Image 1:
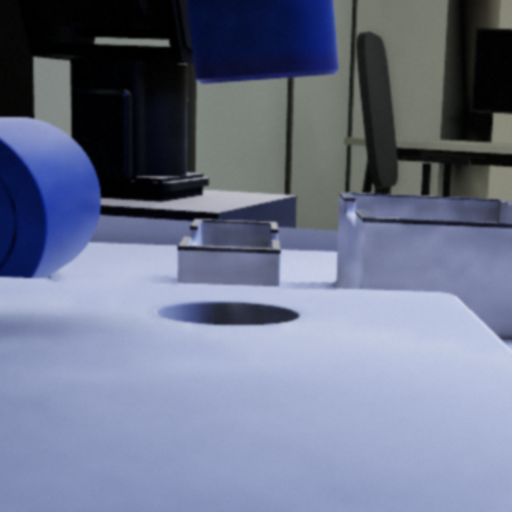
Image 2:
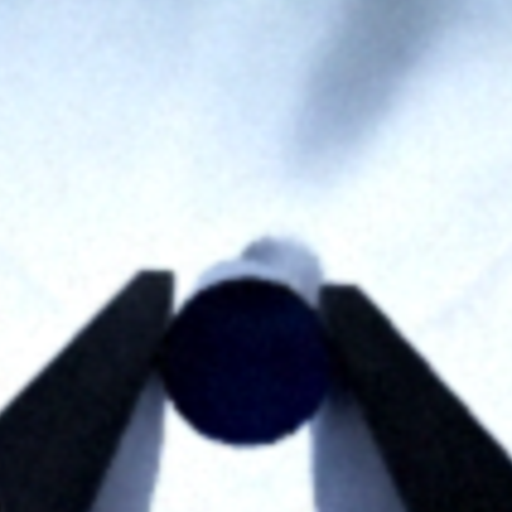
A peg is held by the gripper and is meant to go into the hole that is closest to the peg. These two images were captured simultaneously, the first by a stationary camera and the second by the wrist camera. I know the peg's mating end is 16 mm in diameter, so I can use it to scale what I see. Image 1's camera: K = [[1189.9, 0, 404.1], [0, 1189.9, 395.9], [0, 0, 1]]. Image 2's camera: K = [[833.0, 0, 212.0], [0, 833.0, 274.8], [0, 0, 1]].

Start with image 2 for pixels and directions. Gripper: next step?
Tilt the peg's rear end 4° to the left and 6° toward the bottom of the picture, pivoting on its leading end. Move the peg 0.6 cm to the right. Then slide it straight in.
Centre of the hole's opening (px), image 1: x=228, y=312
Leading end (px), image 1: x=268, y=79
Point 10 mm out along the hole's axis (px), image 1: x=229, y=228
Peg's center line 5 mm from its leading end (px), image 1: x=263, y=32
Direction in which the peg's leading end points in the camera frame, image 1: [0.07, 0.96, 0.26]
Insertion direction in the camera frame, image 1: [-0.05, 0.97, 0.23]
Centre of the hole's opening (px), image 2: x=278, y=279
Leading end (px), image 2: x=238, y=310
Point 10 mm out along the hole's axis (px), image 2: x=277, y=289
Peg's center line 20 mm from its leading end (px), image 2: x=240, y=325
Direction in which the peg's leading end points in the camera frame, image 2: [0.02, -0.05, 1.00]
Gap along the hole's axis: 2.7 cm
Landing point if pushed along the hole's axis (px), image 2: x=247, y=281
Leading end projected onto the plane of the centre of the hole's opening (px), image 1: x=262, y=318
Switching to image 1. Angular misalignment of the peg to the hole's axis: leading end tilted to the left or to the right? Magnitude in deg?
Right, 7°
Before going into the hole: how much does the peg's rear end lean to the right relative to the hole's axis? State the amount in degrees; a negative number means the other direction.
-7
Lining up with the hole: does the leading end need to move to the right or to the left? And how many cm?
Left, 0.4 cm
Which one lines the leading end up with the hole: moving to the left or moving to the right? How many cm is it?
Left, 0.4 cm
